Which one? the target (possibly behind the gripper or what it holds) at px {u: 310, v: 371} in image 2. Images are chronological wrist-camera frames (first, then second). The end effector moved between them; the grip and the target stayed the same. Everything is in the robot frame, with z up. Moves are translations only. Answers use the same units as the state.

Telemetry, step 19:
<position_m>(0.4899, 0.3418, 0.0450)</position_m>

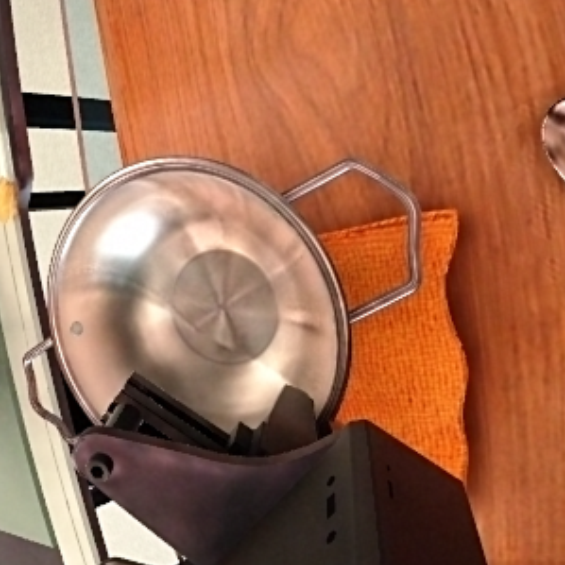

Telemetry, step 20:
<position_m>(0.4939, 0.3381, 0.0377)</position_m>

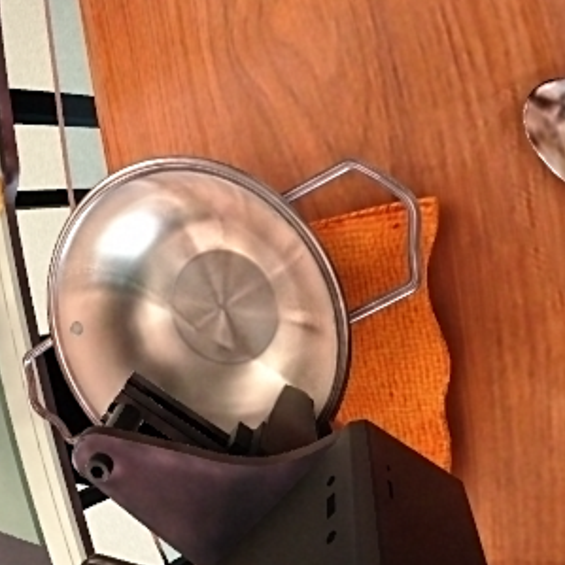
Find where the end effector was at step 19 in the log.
(0.4899, 0.3418, 0.0450)

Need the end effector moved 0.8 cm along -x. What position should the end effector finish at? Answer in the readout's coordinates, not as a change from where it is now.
(0.4859, 0.3381, 0.0377)
